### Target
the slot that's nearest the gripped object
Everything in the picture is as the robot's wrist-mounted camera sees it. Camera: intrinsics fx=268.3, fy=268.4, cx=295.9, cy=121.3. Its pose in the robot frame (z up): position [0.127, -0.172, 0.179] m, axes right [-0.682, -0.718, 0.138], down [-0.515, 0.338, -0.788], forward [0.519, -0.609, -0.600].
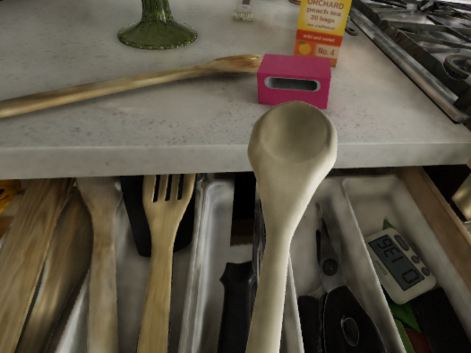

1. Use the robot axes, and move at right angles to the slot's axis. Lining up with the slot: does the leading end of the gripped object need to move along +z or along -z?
-z
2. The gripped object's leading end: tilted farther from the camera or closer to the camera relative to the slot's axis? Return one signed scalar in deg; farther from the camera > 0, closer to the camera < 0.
-1.0
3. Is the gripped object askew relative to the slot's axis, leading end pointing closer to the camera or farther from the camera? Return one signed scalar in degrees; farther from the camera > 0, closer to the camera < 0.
-1.0
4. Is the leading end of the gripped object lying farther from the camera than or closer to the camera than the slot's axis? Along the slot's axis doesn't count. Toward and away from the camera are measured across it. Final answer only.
Closer
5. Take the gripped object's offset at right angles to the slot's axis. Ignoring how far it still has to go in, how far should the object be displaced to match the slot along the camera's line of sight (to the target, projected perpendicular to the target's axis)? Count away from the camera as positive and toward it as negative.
+35.1 mm
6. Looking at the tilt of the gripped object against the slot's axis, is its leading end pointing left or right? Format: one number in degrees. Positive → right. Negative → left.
0.0
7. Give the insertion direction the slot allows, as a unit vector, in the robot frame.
[0.67, -0.74, 0.00]
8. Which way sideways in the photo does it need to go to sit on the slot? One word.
left
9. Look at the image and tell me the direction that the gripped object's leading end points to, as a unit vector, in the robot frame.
[0.67, -0.74, 0.02]
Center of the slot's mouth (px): [292, 84]
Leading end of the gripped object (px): [298, 103]
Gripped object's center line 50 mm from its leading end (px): [292, 149]
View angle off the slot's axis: 29.2 deg
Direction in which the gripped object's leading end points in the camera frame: [0.08, -0.61, 0.79]
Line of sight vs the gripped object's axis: 34.1 deg
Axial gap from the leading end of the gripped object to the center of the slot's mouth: 90.8 mm
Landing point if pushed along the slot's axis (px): [304, 55]
